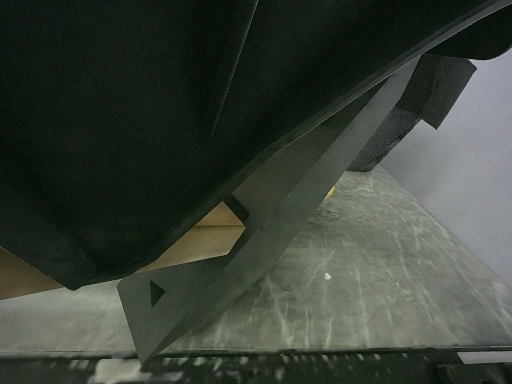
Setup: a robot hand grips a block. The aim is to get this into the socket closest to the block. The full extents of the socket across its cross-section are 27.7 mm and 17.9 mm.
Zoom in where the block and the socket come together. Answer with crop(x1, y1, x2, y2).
crop(180, 130, 350, 300)
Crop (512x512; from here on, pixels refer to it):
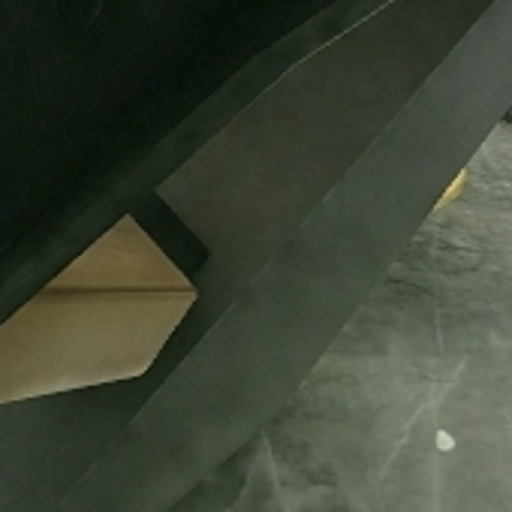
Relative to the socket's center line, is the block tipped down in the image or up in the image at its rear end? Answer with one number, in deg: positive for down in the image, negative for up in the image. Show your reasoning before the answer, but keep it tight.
Leading end at [125, 276]
10 mm back along its center line: [72, 274]
If it were straight, that would be at [78, 277]
The difference has a component of 1.8 px up in the image
At about 7.55 px/mm, that's 1.8 / 7.55 = 0.2 mm
Its rear end leans asin(0.2 / 10) = 1° that way, so its leading end points down in the image
Final answer: -1
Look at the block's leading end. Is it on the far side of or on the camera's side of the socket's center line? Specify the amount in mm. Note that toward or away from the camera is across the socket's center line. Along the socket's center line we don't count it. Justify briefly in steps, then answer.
Leading end at [125, 276], socket at [125, 236]
Gap along the axis ≈ 4.1 mm
Pushed straight in, it lands at [141, 276]
Its miss has a component of 18.7 px towards the camera
Scale that way ≈ 4.98 px/mm
Offset = 18.7 / 4.98 = 3.8 mm
Final answer: camera's side, 3.8 mm
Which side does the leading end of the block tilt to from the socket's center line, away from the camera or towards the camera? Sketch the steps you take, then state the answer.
If it were straight, the block would be seen about 38° from end-on
It's seen about 45° from end-on
Its rear end leans 45 - 38 = 7° away from the camera, so its leading end points towards the camera
Final answer: towards
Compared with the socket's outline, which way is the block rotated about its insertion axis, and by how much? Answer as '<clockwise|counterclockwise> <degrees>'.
counterclockwise 4
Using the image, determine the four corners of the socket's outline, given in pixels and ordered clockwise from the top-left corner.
[111, 143], [212, 254], [141, 338], [54, 221]
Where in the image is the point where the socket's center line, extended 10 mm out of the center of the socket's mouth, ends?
[82, 231]
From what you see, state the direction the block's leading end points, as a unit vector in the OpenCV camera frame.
[0.55, 0.17, 0.82]
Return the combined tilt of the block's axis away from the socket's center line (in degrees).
7°
